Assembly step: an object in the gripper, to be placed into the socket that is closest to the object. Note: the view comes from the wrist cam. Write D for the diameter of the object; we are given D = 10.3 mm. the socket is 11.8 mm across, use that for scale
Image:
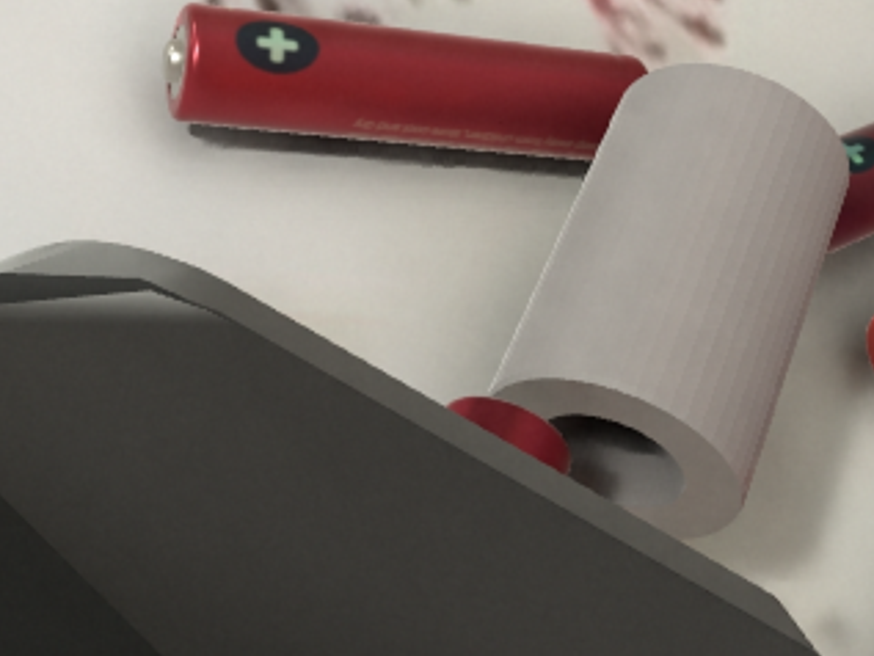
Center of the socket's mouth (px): (609, 462)
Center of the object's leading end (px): (513, 421)
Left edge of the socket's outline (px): (535, 430)
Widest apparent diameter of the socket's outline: 159 px
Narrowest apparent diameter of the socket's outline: 78 px
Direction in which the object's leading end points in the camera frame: [0.32, -0.71, 0.62]
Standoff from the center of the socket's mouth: 2.1 mm
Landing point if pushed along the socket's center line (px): (523, 396)
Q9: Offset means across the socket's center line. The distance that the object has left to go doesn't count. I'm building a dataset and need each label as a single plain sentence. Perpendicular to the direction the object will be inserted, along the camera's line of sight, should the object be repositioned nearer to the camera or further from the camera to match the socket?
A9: It should be repositioned further from the camera.
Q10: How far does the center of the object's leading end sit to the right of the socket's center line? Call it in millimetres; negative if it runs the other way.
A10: -7.6
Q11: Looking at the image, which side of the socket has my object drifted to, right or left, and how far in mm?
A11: Left, 7.6 mm
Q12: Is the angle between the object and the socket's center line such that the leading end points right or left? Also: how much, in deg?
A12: 0.4 degrees left
